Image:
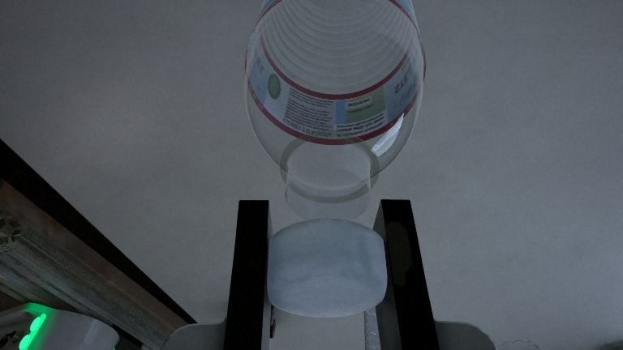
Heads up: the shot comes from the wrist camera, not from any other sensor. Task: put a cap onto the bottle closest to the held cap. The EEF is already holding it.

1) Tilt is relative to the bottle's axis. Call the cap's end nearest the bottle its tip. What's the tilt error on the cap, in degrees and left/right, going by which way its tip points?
4° left
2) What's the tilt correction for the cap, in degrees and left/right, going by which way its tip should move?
4° right
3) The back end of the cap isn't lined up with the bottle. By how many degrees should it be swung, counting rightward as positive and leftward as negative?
-4°
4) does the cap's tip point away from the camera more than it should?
no
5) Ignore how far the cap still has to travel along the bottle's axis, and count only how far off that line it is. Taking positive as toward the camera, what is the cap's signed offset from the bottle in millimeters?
-2 mm
